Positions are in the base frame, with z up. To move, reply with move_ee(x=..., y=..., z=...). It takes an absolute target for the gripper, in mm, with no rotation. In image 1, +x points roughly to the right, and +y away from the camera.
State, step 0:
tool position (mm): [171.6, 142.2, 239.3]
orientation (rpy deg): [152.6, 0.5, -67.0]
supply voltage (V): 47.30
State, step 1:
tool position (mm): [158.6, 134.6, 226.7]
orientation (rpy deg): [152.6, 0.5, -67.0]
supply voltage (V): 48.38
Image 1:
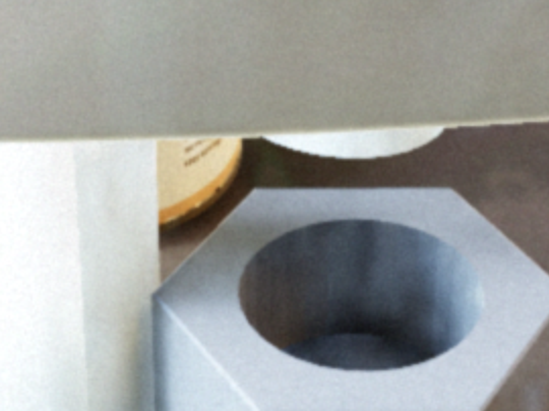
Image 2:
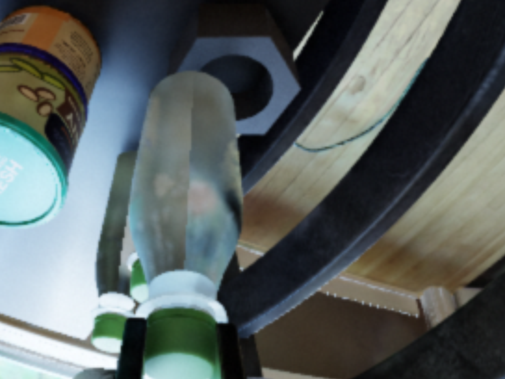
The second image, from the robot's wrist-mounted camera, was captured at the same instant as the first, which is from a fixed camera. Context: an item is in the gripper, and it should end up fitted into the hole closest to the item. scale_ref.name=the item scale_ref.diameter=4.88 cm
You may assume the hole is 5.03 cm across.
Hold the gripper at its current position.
move_ee(x=158.6, y=134.6, z=226.7)
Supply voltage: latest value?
48.38 V
